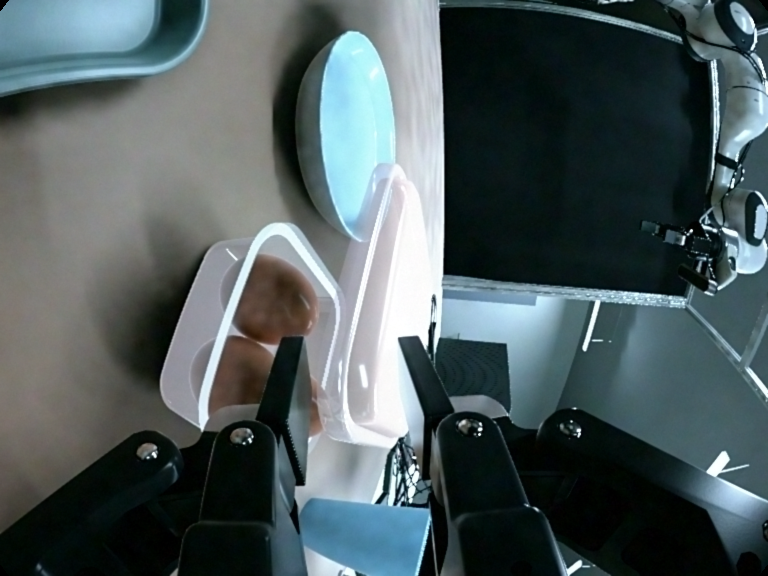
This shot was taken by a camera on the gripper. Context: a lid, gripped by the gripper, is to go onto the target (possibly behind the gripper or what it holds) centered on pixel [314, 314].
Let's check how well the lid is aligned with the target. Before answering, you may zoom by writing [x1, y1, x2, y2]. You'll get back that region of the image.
[160, 140, 550, 530]
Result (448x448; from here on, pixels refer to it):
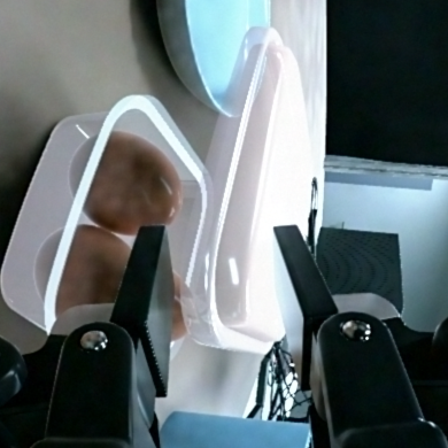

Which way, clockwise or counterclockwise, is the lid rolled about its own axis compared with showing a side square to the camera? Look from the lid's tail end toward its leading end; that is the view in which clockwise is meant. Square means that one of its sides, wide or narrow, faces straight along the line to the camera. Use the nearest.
clockwise

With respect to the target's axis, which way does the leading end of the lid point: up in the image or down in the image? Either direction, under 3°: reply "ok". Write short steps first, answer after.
Leading end at (258,208)
10 mm back along its center line: (286,210)
If it were straight, that would be at (286,211)
The difference has a component of 0.5 px up in the image
At about 2.85 px/mm, that's 0.5 / 2.85 = 0.2 mm
Its tail end leans asin(0.2 / 10) = 1° that way, so its leading end points down in the image
Final answer: ok

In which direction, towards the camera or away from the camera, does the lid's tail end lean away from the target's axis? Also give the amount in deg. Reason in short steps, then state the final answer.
If it were straight, the lid would be seen about 76° from end-on
It's seen about 76° from end-on
Its tail end leans 76 - 76 = 0°
Final answer: 0°

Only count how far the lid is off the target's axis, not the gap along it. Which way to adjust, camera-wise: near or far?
Near.

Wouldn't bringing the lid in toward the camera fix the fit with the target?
Yes

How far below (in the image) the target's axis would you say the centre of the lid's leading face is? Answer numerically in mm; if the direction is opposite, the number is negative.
-0.6

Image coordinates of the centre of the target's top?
(177,200)

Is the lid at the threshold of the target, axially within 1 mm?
no

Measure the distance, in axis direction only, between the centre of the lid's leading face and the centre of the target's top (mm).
30.7

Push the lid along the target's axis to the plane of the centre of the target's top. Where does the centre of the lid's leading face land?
(181,199)
